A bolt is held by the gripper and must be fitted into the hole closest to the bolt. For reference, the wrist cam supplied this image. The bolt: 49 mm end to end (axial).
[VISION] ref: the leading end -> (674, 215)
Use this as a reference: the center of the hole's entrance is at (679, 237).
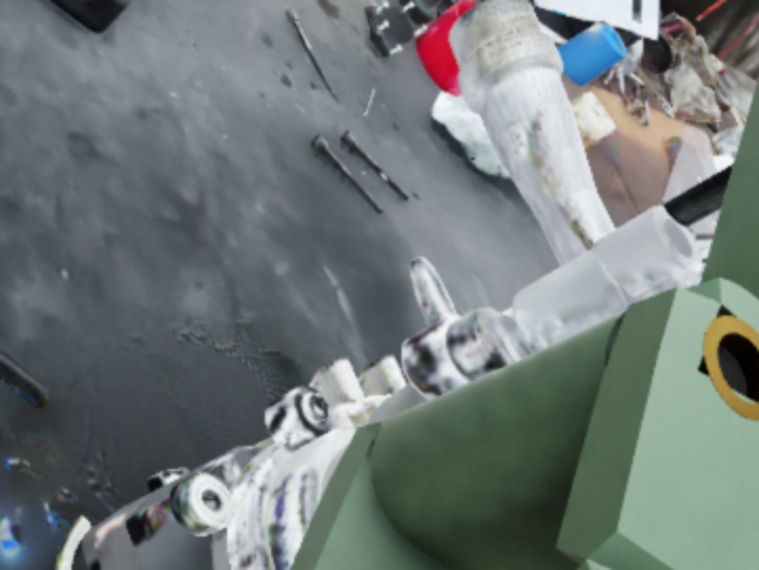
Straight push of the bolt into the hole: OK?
Not yet. Swing the bolt's tail end 3 degrees toward the top of the picture and 15 degrees to the far side, pivoting on its leading end. Shift the bolt 3 mm toward the bottom of the picture and 1 mm to the near side. Then guide it straight in.
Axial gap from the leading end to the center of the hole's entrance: 1 mm
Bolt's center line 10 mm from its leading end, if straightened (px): (729, 181)
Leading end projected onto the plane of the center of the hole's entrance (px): (668, 219)
